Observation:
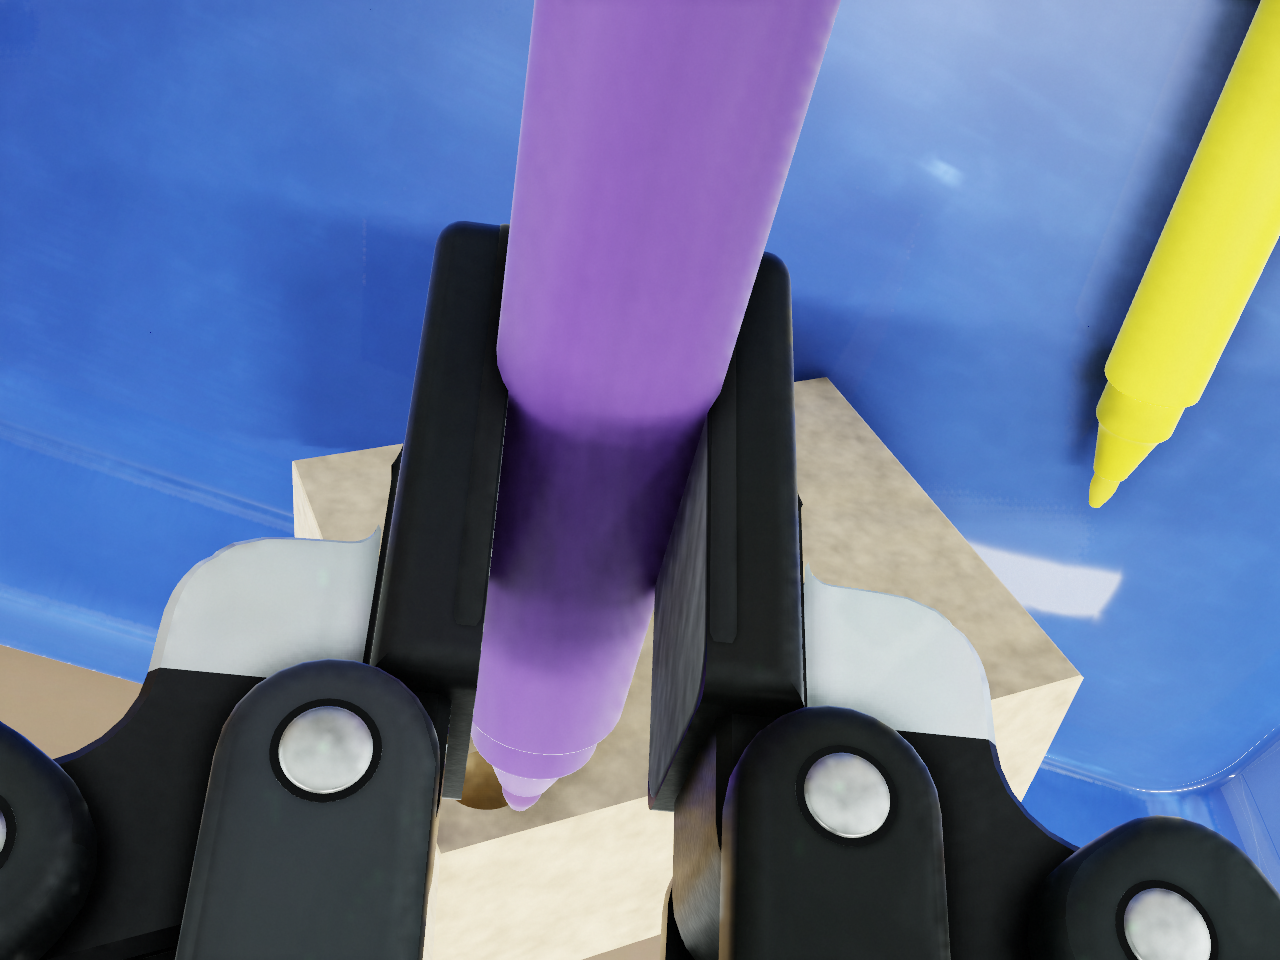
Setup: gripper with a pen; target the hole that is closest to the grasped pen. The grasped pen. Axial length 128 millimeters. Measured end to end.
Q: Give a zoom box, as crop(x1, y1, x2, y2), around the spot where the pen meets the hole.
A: crop(280, 530, 710, 960)
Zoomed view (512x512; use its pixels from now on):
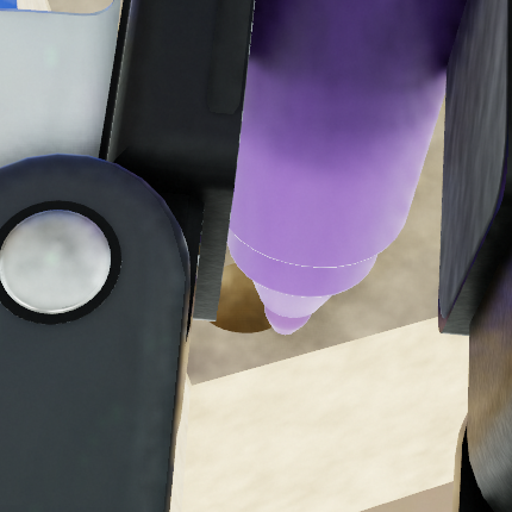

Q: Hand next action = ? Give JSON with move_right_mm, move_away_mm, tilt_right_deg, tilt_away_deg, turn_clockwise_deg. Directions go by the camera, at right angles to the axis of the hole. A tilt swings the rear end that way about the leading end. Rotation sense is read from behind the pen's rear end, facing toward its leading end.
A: {"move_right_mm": -4.1, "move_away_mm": 6.5, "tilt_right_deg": -2, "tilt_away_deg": 12, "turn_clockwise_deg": 0}

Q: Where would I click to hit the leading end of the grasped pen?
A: (284, 327)

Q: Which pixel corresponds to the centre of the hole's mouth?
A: (243, 298)

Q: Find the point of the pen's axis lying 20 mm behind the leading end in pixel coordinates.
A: (304, 227)

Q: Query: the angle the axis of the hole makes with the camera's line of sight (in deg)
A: 38

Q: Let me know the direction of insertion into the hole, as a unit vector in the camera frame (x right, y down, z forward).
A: [-0.13, 0.76, 0.63]

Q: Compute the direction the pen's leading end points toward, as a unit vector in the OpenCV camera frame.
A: [-0.16, 0.61, 0.78]

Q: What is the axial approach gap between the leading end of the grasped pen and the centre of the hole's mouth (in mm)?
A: 4.6

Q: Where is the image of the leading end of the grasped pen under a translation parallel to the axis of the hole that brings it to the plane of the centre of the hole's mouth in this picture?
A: (280, 357)

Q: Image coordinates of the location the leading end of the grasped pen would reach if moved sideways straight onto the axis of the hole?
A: (246, 268)
